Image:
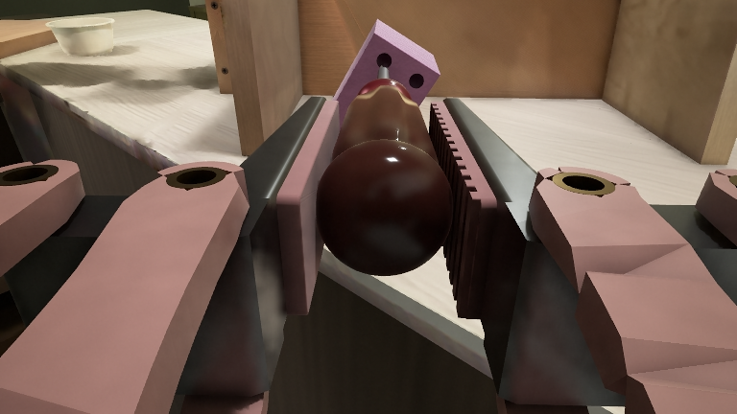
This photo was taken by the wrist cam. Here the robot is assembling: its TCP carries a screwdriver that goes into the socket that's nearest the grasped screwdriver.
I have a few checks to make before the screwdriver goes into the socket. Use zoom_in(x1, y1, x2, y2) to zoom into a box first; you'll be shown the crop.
zoom_in(340, 30, 440, 130)
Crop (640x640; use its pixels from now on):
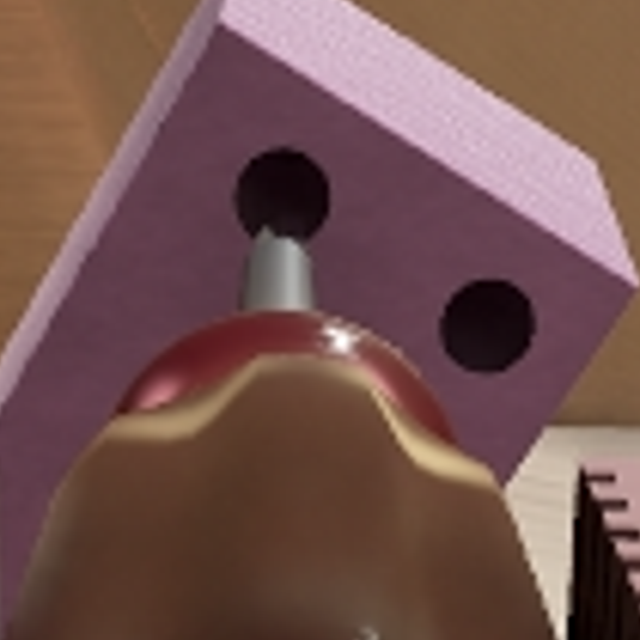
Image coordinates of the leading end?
(277,259)
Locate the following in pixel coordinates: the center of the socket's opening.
(282,199)
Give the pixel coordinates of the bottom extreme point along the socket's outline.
(281,249)
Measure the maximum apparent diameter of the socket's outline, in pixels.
100 px
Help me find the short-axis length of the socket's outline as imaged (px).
96 px
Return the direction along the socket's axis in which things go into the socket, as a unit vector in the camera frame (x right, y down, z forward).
[0.05, -0.51, 0.86]
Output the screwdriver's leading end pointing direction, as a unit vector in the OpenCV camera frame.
[0.03, -0.41, 0.91]
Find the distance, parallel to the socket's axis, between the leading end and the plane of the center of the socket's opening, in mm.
Can't tell exactly when looking along the axis: roughly 4 to 32 mm. A side view would help.
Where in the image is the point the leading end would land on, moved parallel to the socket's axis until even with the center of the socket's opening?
(280,220)
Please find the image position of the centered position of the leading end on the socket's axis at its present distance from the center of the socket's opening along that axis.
(279,236)
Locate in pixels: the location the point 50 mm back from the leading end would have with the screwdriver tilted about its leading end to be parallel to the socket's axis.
(264,426)
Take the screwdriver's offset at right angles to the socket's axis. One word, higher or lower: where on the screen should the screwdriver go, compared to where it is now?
higher
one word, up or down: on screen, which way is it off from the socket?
down
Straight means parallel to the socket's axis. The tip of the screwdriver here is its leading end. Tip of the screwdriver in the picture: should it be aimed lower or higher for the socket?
higher
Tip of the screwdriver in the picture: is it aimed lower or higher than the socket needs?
lower
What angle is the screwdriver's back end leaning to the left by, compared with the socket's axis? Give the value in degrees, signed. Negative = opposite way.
-1
